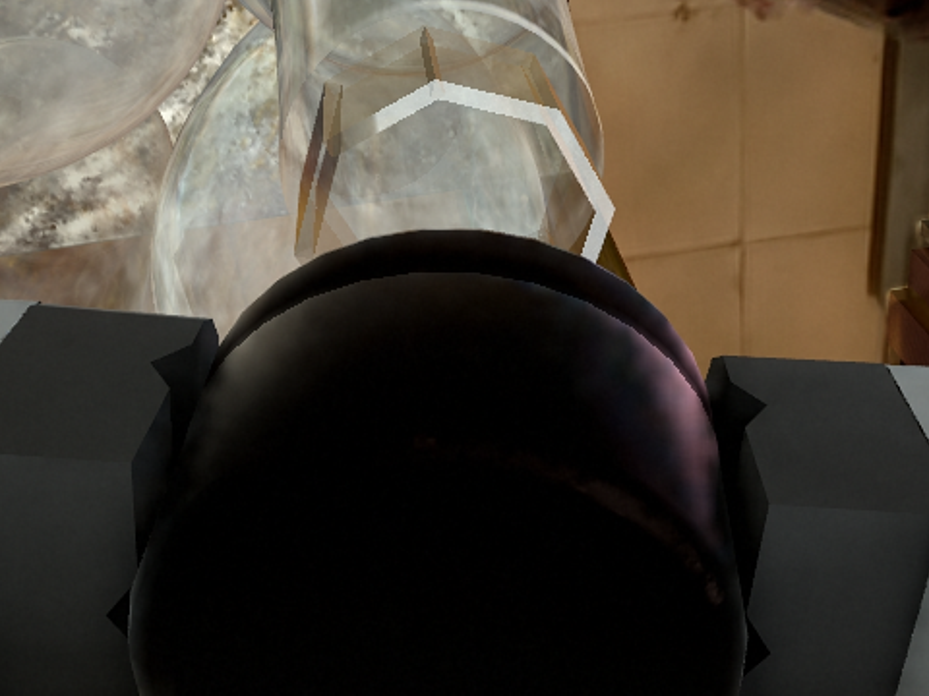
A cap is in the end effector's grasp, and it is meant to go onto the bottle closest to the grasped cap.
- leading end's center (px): (458, 438)
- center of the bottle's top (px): (456, 232)
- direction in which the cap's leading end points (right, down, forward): [0.00, -0.53, 0.85]
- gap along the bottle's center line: 23.9 mm
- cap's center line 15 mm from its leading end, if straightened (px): (485, 619)
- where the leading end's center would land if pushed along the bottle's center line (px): (432, 256)
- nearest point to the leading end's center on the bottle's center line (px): (489, 408)

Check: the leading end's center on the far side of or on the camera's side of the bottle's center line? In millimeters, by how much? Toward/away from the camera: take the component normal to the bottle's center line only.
far side, 1.7 mm

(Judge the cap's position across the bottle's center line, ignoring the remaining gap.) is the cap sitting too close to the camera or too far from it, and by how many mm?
too far from the camera, 1.7 mm

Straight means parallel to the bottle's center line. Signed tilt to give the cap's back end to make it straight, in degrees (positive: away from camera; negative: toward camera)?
-5.1°

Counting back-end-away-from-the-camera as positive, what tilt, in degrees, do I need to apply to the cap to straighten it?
-5.1 degrees

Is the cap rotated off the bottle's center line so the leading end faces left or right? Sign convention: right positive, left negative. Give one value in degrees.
9.0

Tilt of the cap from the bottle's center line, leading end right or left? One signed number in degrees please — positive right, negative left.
9.0
